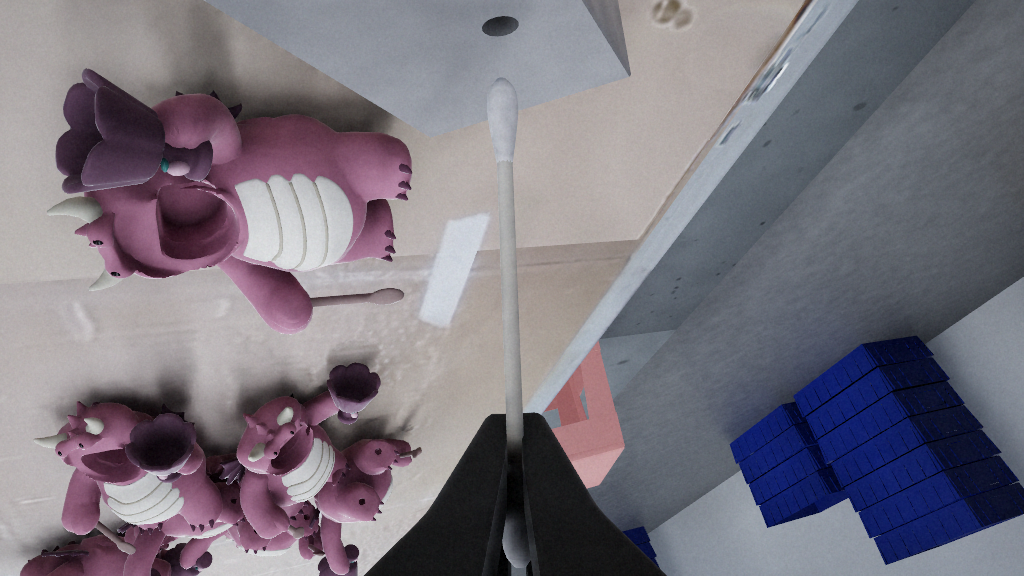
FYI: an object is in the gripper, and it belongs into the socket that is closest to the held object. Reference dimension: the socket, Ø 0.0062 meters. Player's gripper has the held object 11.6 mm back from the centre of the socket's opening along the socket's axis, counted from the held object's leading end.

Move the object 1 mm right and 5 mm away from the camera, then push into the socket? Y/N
No. Swing the object's rear end 5° right, pivoting on its leading end. Then make that move, and guide it straight in.

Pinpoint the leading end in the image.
(501, 78)

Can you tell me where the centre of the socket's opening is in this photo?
(500, 26)

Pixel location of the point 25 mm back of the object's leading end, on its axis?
(507, 233)

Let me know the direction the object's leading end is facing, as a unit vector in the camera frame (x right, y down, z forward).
[-0.04, -0.98, 0.18]

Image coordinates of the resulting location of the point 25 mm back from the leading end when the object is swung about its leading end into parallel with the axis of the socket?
(523, 231)

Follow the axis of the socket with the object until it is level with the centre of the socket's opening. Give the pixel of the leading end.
(491, 11)
